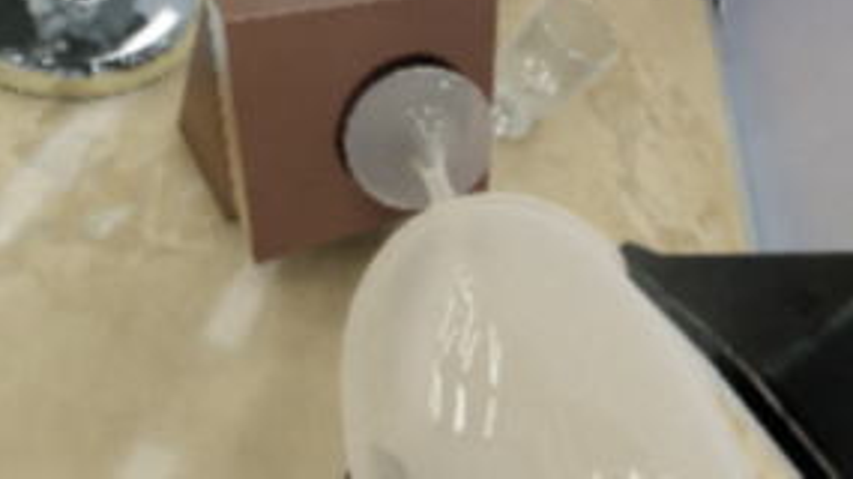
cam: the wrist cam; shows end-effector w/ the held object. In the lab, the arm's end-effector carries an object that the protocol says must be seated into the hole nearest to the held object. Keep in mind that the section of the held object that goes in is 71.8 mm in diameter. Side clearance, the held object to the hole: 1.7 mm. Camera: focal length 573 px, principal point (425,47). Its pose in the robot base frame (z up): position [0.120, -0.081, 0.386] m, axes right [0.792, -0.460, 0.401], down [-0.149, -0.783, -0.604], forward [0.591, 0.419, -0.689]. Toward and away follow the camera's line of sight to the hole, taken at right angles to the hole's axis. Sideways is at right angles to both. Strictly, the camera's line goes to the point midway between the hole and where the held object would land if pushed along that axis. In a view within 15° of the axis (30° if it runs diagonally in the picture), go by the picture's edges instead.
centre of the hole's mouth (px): (407,124)
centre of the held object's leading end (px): (421,138)
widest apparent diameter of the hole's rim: 152 px
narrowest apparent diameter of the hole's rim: 119 px
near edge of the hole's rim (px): (362,78)
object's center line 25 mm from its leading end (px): (429,160)
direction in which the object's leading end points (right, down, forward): [-0.15, -0.23, 0.96]
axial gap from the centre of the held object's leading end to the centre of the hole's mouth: 15.2 mm
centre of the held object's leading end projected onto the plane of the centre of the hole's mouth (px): (407,124)

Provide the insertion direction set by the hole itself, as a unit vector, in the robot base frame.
[0.18, 0.81, -0.55]

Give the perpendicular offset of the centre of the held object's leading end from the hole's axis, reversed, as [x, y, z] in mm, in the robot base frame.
[0.0, 0.0, 0.0]

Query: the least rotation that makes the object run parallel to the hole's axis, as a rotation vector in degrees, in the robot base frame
[7, 10, 16]

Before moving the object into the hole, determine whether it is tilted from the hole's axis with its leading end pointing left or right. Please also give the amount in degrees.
9° right

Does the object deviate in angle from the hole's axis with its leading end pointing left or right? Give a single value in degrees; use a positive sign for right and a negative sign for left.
9

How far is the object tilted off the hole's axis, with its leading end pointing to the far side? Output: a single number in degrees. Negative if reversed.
18

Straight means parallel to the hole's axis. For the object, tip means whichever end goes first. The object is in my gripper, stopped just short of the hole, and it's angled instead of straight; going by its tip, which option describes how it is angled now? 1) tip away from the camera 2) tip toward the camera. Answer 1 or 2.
1
